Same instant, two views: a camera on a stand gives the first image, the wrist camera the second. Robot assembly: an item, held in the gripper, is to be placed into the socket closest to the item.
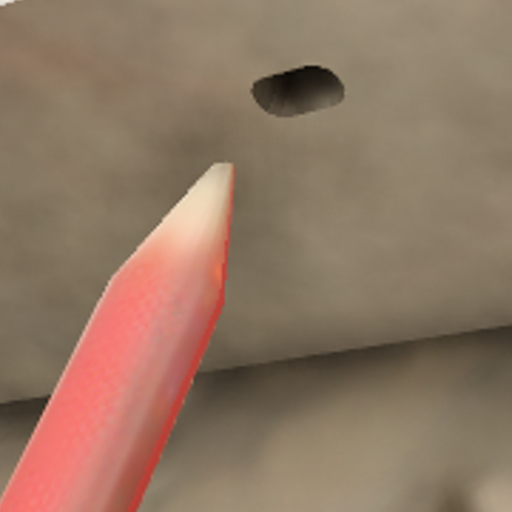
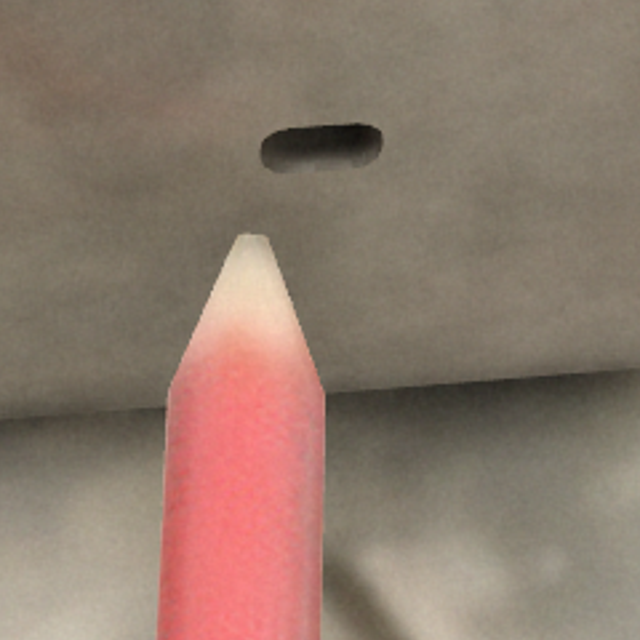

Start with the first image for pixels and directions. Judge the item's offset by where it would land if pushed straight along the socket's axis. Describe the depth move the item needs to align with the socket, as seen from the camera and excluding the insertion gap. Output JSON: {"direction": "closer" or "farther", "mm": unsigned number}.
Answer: {"direction": "closer", "mm": 5.2}

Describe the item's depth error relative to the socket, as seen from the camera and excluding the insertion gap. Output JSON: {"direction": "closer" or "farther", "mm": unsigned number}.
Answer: {"direction": "farther", "mm": 5.2}

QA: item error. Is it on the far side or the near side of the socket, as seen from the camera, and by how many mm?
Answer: Far side, 5.2 mm

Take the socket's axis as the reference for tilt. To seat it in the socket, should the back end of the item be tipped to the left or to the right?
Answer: right

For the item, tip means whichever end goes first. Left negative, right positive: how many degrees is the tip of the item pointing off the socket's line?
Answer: 3°

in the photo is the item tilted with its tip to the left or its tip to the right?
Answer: right

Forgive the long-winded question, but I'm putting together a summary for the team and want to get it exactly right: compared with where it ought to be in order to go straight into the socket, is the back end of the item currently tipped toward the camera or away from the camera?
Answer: Away

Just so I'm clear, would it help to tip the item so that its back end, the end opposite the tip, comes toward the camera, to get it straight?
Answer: Yes

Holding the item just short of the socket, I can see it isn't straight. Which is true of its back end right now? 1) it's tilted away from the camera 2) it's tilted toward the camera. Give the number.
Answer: 1

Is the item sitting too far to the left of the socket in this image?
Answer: Yes
